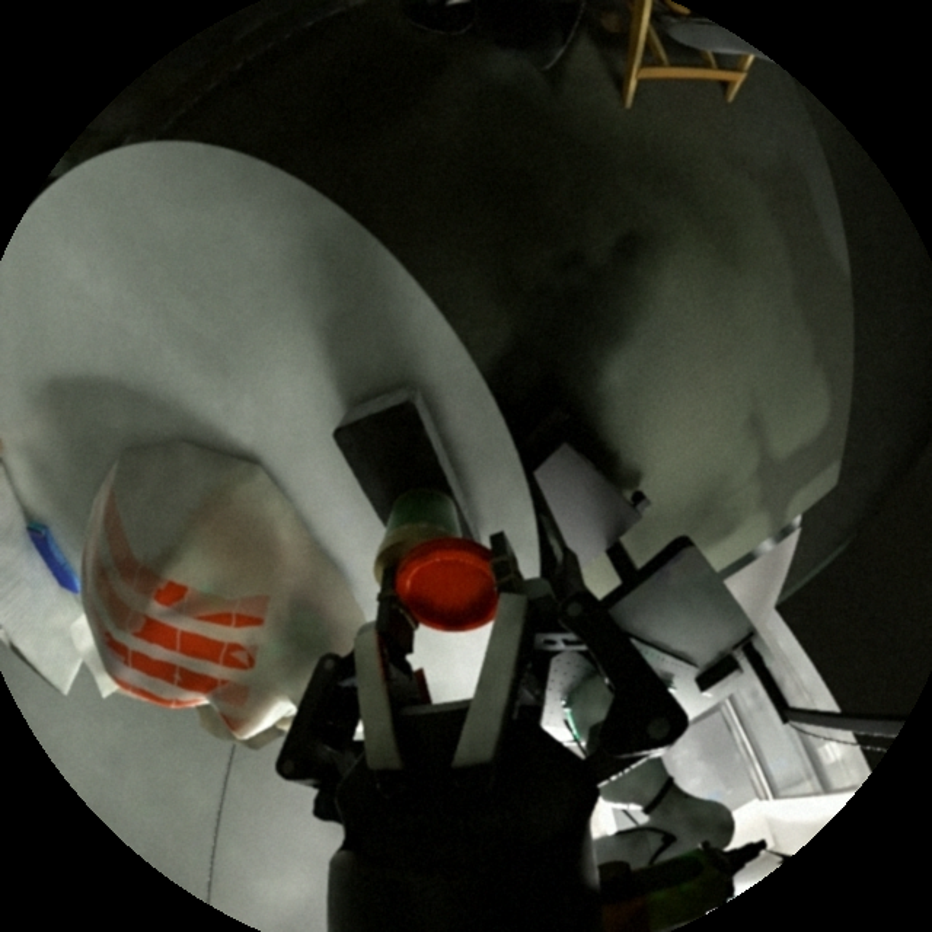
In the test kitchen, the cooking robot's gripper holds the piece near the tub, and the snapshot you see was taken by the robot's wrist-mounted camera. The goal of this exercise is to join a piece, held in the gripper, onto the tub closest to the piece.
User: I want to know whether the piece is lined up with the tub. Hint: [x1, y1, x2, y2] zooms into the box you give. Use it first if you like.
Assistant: [280, 440, 590, 750]
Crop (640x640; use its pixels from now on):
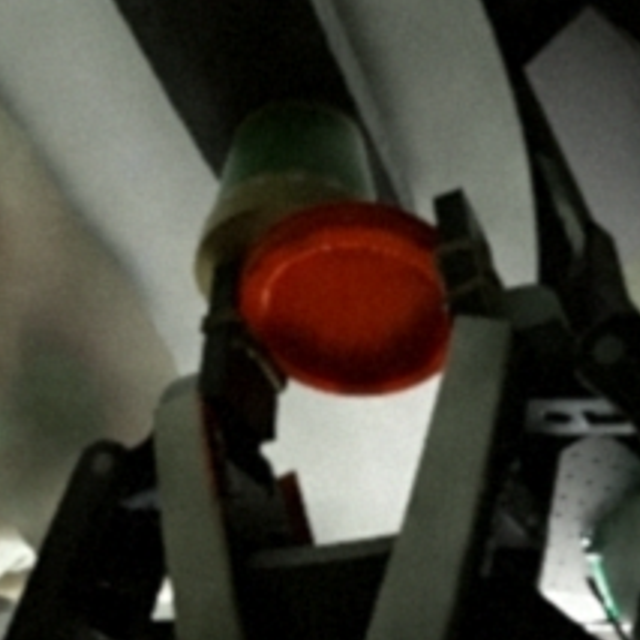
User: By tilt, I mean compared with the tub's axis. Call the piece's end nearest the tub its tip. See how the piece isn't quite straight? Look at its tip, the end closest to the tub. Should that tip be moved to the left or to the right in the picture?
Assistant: Left
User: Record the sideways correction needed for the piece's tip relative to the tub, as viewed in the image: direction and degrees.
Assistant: Left, 6°
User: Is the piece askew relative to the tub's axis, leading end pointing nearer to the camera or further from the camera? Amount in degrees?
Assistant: 9° further
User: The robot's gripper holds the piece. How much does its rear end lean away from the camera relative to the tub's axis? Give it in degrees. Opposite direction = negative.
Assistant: -9
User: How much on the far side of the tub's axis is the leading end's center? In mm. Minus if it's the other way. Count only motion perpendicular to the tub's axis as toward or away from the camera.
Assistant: -3.6
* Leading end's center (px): [356, 299]
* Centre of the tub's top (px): [293, 278]
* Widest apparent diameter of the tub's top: 199 px
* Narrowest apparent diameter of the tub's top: 135 px
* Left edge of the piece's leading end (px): [239, 291]
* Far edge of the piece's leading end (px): [353, 380]
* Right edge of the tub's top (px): [394, 277]
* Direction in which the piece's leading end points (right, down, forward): [0.03, -0.34, 0.94]
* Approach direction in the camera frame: [-0.08, -0.48, 0.87]
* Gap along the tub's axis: 9.8 mm
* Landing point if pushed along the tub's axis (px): [354, 267]
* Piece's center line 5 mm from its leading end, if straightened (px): [357, 316]
